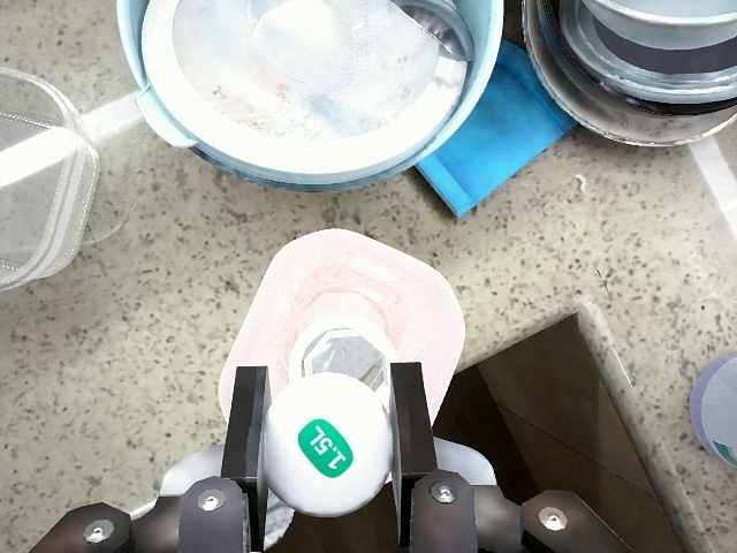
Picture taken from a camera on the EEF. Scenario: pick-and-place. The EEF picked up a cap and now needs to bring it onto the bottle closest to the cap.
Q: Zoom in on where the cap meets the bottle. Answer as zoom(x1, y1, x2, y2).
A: zoom(200, 253, 500, 553)
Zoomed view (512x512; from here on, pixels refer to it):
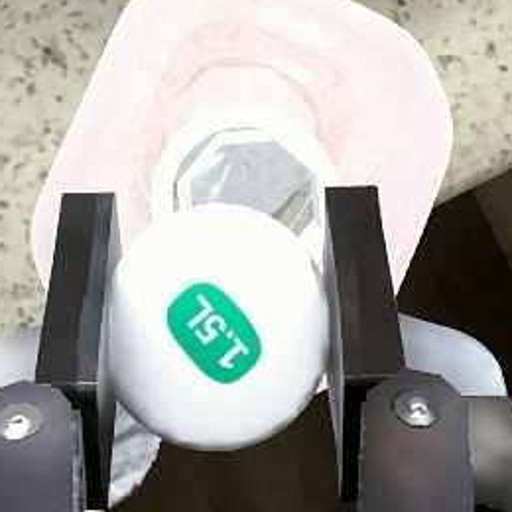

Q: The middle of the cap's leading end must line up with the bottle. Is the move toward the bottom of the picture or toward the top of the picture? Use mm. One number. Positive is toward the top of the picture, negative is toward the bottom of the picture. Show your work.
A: Leading end at x=218, y=313, bottle at x=253, y=206
Gap along the axis ≈ 22.1 mm
Pushed straight on, it lands at x=219, y=289
Its miss has a component of 82.7 px toward the bottom of the picture
Scale that way ≈ 6.26 px/mm
Offset = 82.7 / 6.26 = 13.2 mm
Answer: 13.2

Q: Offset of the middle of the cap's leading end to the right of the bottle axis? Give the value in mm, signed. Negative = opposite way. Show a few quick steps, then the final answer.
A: Leading end at x=218, y=313, bottle at x=253, y=206
Gap along the axis ≈ 22.1 mm
Pushed straight on, it lands at x=219, y=289
Its miss has a component of 33.9 px left
Scale that way ≈ 6.22 px/mm
Offset = 33.9 / 6.22 = 5.5 mm
Answer: -5.5

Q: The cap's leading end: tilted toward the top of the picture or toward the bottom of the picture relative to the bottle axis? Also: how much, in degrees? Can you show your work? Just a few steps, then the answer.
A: Leading end at x=218, y=313
20 mm back along its center line: x=215, y=334
If it were straight, that would be at x=216, y=340
The difference has a component of 5.9 px toward the top of the picture
At about 7.93 px/mm, that's 5.9 / 7.93 = 0.7 mm
Its rear end leans asin(0.7 / 20) = 2° that way, so its leading end points toward the bottom of the picture
Answer: down, 2°

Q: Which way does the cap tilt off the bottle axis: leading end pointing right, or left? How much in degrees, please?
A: 0°

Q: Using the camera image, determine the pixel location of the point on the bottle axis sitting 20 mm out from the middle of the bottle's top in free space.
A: x=256, y=218
